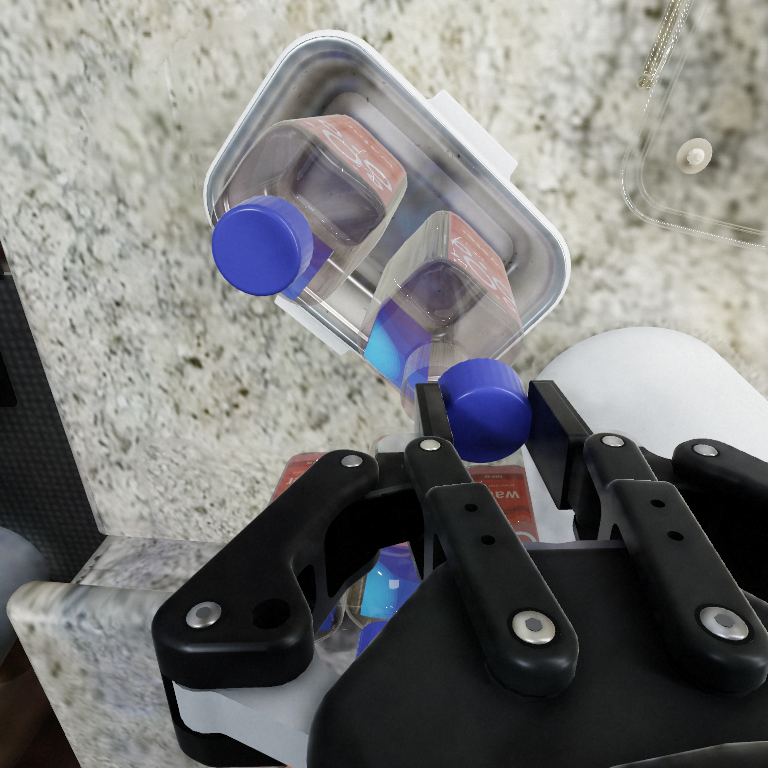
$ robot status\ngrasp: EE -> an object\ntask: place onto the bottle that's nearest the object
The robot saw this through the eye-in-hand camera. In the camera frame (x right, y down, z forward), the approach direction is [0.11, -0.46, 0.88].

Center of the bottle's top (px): (435, 397)
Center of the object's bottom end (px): (477, 398)
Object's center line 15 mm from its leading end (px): (484, 425)
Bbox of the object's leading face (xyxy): [431, 358, 523, 434]
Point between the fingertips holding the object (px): (482, 410)
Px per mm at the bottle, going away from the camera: 2.4
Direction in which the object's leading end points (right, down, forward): [-0.01, -0.54, 0.84]
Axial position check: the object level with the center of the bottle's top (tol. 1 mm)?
No
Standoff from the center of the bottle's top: 10 mm
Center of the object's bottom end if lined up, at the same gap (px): (434, 412)
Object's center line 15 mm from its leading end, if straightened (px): (479, 421)
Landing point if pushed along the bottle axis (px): (476, 384)
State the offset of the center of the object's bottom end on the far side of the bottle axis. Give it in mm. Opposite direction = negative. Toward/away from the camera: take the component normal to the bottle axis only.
-5
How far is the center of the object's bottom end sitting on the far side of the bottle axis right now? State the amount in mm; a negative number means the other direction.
-5
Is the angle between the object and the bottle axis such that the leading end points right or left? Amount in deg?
Left, 7°
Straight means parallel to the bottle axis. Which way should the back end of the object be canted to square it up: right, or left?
It should be canted left.
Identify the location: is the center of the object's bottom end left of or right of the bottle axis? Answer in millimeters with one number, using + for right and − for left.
14
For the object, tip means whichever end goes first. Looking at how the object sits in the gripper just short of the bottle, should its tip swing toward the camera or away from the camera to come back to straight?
Its tip should swing 6° away from the camera.
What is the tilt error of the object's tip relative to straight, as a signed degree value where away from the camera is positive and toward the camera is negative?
-6°
